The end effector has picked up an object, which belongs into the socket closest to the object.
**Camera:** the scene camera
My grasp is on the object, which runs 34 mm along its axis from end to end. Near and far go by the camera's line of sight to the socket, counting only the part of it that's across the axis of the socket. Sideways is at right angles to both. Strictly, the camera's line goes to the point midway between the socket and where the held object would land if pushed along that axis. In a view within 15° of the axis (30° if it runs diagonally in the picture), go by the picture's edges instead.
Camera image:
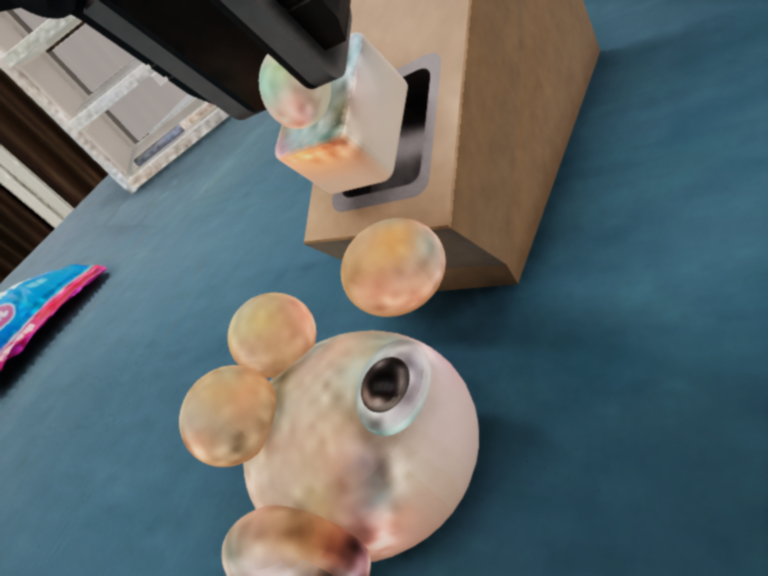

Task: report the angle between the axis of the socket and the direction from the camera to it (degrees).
47°
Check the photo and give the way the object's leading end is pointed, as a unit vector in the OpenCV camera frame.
[0.58, 0.31, 0.75]
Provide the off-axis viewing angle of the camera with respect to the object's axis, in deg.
51°
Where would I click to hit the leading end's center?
x=368, y=140
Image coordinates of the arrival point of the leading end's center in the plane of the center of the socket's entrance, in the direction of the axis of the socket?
x=376, y=146
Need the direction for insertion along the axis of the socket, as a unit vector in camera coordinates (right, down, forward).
[0.58, 0.23, 0.78]
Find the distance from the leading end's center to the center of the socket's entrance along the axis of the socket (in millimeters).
3.5 mm
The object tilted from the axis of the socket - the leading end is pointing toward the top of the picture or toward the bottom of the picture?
down
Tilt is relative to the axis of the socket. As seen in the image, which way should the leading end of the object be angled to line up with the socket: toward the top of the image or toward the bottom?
top
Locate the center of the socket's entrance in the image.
x=384, y=134
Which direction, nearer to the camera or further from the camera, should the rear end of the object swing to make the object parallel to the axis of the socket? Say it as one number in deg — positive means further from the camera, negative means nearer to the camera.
-3
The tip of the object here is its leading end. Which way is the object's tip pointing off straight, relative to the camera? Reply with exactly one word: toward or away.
toward
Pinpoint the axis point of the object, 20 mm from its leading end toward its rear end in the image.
x=314, y=94
